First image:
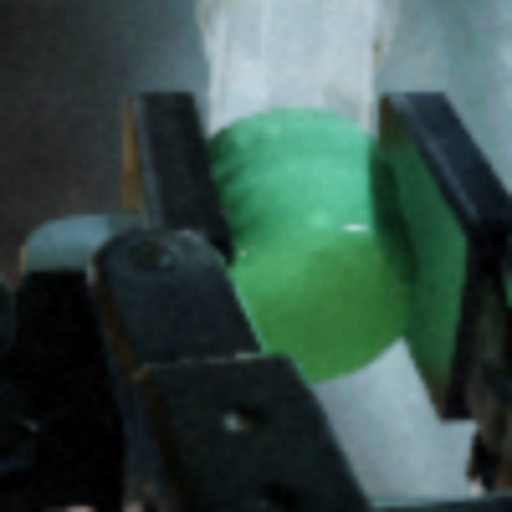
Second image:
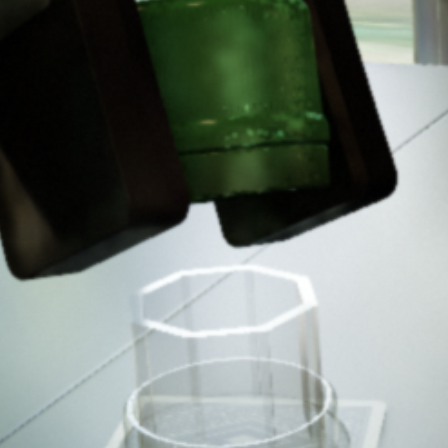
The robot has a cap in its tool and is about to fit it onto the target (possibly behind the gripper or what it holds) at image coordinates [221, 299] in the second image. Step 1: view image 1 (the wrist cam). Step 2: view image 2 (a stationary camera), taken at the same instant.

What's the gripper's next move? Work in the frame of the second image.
Swing the cap's rear end 19° towards the camera, pivoting on its leading end. Then push it straight on.
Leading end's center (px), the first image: [281, 193]
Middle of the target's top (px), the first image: [289, 121]
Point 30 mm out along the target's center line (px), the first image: [272, 337]
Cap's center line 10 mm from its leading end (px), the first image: [296, 251]
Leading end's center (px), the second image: [209, 200]
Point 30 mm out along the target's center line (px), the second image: [199, 16]
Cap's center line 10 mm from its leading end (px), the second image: [198, 104]
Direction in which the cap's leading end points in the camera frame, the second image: [0.11, 0.99, 0.01]
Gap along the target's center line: 11 mm
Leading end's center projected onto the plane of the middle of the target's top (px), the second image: [217, 299]
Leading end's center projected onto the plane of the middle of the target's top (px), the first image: [287, 119]
